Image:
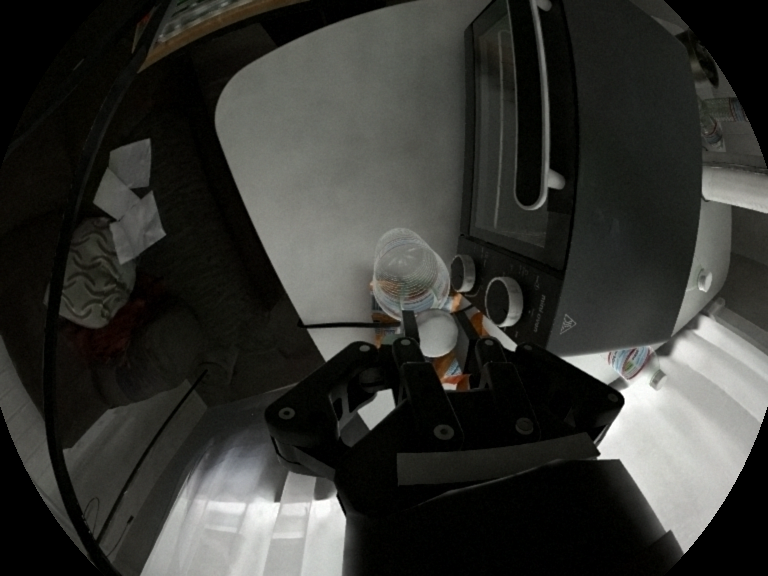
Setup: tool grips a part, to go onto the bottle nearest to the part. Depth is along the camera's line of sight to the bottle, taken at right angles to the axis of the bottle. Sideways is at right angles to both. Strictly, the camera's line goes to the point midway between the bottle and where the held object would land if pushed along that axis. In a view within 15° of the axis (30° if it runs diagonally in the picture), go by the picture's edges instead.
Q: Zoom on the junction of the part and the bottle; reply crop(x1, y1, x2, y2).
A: crop(370, 250, 490, 370)
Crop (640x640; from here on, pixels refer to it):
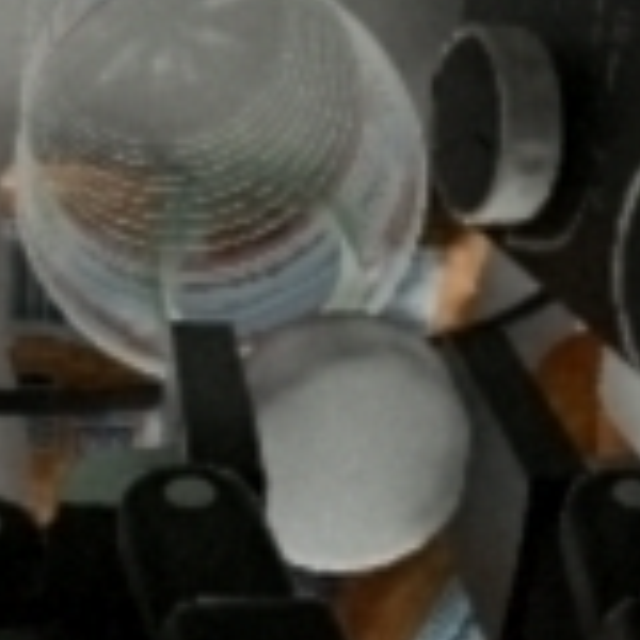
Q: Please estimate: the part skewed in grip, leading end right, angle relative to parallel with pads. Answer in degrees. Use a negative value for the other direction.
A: 0
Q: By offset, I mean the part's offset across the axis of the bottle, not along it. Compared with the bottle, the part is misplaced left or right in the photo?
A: Right
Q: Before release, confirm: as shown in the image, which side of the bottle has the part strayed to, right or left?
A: Right
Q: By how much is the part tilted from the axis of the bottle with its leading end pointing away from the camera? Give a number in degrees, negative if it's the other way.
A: 0
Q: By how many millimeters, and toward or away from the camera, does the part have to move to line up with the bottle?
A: 8.6 mm toward the camera.
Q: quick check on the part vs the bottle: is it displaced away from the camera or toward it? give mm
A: away from the camera, 8.6 mm
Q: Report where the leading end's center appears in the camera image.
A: (336, 421)
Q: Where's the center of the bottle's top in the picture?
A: (255, 270)
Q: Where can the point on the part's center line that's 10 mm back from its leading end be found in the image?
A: (351, 465)
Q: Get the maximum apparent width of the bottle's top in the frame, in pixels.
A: 220
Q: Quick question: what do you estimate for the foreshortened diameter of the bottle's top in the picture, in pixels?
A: 198
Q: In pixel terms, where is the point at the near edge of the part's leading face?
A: (299, 318)
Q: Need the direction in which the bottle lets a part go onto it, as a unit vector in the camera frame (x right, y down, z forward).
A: [-0.02, -0.32, 0.95]
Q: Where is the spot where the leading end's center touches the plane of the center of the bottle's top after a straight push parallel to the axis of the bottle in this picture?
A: (297, 319)
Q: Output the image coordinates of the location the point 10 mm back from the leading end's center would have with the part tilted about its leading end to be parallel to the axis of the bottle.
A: (353, 464)
